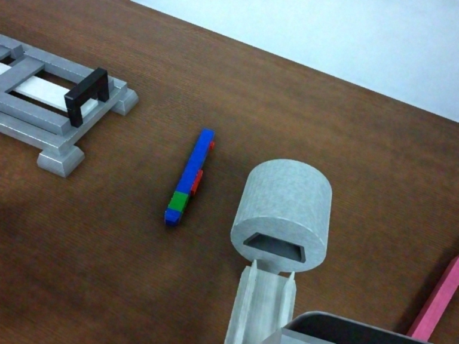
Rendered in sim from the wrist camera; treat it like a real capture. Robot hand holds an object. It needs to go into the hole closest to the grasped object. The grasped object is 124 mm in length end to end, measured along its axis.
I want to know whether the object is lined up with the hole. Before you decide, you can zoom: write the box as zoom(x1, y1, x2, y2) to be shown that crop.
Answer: zoom(190, 174, 360, 344)
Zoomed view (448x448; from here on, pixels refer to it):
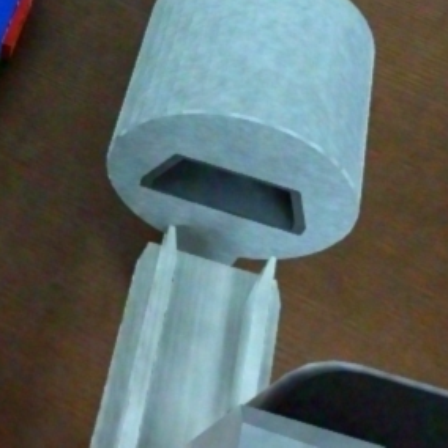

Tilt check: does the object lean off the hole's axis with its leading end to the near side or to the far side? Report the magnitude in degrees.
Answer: near side, 1 degree

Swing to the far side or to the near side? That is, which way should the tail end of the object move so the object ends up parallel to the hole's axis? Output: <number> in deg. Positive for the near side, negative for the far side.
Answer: 1

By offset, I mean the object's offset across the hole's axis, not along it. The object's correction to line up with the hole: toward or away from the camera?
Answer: Away

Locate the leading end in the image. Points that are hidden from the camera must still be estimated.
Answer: (216, 253)

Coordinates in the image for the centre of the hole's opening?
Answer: (228, 192)

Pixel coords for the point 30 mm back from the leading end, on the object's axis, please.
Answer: (188, 398)

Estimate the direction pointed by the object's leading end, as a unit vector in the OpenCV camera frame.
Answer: [0.25, -0.71, 0.66]

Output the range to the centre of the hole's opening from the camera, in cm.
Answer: 21.6 cm

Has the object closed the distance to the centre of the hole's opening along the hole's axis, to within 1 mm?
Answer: no

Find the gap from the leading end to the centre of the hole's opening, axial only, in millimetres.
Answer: 17.4 mm

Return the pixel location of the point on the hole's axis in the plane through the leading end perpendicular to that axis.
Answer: (213, 262)

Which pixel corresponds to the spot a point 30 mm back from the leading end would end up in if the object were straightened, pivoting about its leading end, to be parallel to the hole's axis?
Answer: (186, 397)

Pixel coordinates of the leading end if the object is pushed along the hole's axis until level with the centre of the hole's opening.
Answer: (231, 182)
